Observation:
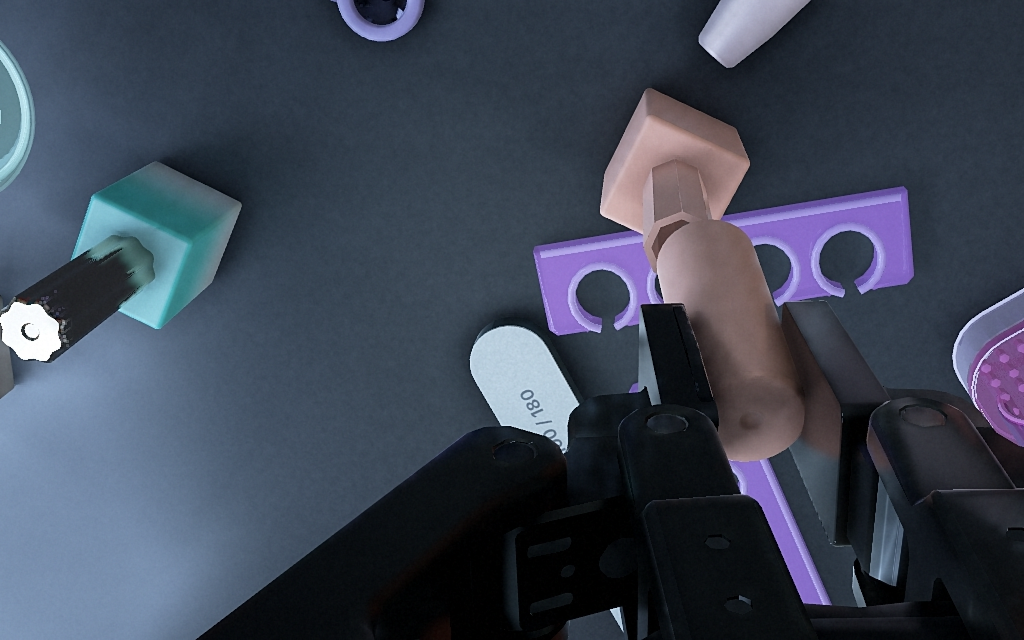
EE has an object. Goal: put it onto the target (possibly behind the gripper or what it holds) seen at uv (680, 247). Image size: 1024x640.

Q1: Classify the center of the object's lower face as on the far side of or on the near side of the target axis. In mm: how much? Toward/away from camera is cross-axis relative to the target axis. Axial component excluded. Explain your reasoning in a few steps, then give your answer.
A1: Leading end at (706, 263), target at (680, 247)
Gap along the axis ≈ 3.7 mm
Pushed straight on, it lands at (704, 257)
Its miss has a component of 13.2 px to the far side
Scale that way ≈ 5.13 px/mm
Offset = 13.2 / 5.13 = 2.6 mm
So: 2.6 mm to the far side
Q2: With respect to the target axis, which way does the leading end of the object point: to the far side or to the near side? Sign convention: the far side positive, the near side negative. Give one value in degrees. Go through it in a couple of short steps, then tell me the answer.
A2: Leading end at (706, 263)
30 mm back along its center line: (732, 355)
If it were straight, that would be at (716, 323)
The difference has a component of 35.9 px to the far side
At about 5.85 px/mm, that's 35.9 / 5.85 = 6.1 mm
Its tail end leans asin(6.1 / 30) = 12° that way, so its leading end points to the near side
So: -12
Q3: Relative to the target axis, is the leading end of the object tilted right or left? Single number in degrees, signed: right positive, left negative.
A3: -3
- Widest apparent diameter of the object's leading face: 100 px
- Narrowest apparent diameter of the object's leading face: 84 px
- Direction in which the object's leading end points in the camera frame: [0.01, -0.53, 0.85]
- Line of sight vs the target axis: 17°
